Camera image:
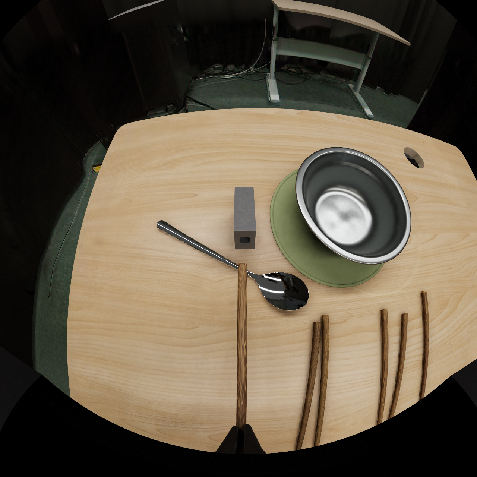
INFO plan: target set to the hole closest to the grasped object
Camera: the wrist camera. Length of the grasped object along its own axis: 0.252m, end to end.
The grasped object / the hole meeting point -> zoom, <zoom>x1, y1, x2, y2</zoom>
<zoom>200, 210, 300, 310</zoom>
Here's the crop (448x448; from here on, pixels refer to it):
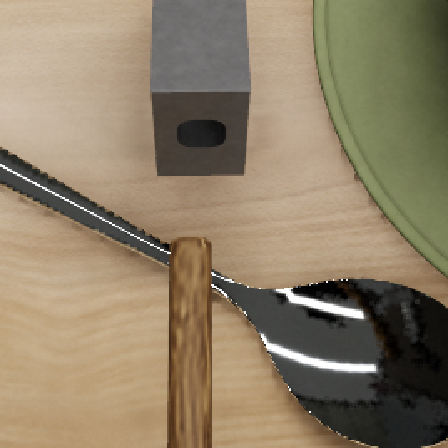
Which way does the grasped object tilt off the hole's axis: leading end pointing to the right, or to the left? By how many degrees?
0°
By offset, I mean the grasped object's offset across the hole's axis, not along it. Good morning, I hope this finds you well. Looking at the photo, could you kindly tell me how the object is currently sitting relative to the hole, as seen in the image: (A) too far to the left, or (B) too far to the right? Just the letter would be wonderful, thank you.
A
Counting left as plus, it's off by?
2.2 mm
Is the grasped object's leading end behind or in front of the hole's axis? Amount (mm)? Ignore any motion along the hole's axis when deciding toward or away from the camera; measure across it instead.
In front, 4.0 mm
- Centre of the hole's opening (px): (201, 134)
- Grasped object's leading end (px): (190, 244)
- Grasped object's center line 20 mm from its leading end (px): (190, 352)
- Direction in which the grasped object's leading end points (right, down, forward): [0.01, -0.82, 0.57]
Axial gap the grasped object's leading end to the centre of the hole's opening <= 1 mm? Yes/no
No
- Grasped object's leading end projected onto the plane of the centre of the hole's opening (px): (189, 122)
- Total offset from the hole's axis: 4.5 mm
